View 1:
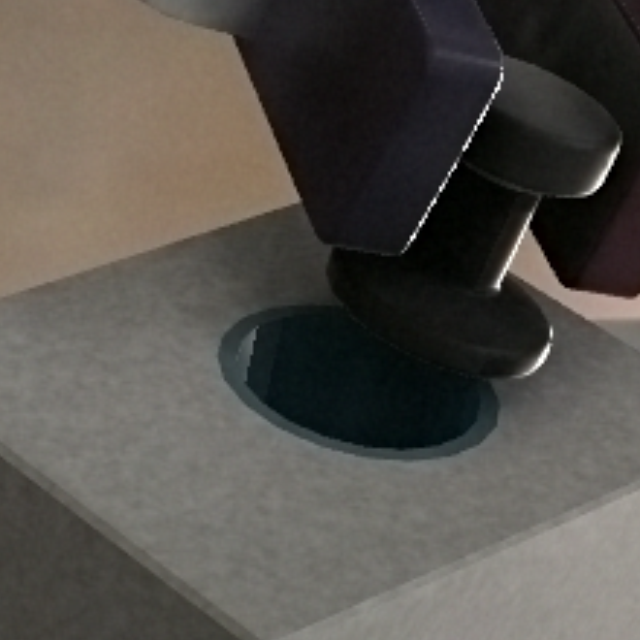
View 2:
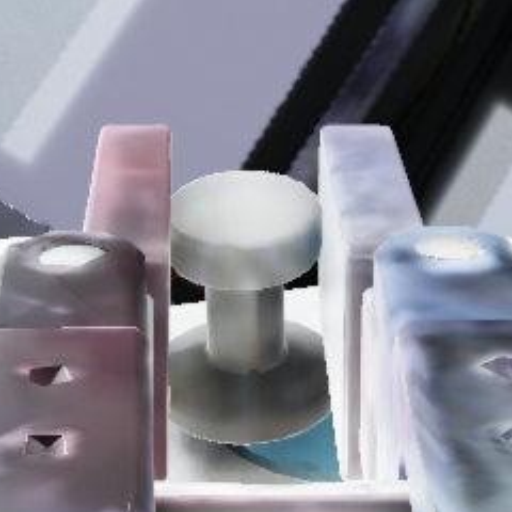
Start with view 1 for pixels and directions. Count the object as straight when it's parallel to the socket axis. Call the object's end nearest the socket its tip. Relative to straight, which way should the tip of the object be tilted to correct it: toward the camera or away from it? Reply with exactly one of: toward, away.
away
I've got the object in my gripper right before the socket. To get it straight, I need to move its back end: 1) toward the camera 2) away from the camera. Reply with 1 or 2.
1
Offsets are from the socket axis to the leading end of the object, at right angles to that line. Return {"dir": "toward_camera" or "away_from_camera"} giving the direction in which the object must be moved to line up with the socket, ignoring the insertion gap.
{"dir": "toward_camera"}
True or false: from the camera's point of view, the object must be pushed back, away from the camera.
False
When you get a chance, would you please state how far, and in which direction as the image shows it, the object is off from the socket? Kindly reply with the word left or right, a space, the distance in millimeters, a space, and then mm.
right 5 mm
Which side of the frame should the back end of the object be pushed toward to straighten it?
Left
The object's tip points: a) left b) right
a
